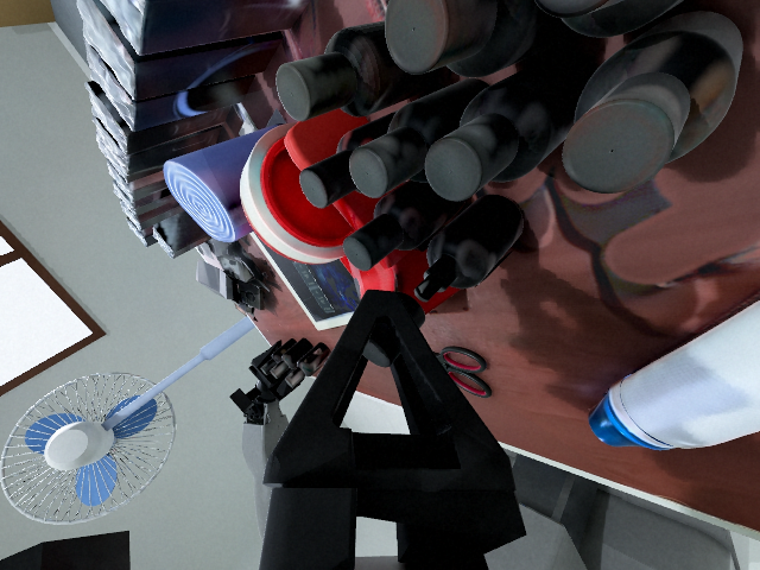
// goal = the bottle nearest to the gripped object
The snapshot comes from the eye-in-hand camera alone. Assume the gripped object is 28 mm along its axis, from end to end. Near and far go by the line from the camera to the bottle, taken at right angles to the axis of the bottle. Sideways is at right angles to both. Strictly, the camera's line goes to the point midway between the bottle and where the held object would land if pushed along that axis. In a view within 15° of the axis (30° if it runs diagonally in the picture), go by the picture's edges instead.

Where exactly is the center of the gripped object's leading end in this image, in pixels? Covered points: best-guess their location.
(406, 308)
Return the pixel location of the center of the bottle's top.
(421, 294)
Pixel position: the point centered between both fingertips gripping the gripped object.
(381, 304)
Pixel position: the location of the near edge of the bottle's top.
(425, 290)
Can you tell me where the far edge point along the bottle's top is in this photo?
(417, 298)
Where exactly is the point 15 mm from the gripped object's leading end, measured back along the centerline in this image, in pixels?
(388, 329)
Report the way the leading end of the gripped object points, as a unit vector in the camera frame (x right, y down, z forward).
[0.59, -0.59, 0.55]
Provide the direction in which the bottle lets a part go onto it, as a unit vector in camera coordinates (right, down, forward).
[0.64, -0.56, 0.53]
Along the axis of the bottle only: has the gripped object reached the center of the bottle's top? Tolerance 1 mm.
no
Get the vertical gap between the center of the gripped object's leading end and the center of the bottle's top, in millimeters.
11.6 mm
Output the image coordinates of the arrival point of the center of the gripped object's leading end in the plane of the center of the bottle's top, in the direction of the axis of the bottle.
(420, 294)
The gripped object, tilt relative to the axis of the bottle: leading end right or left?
left
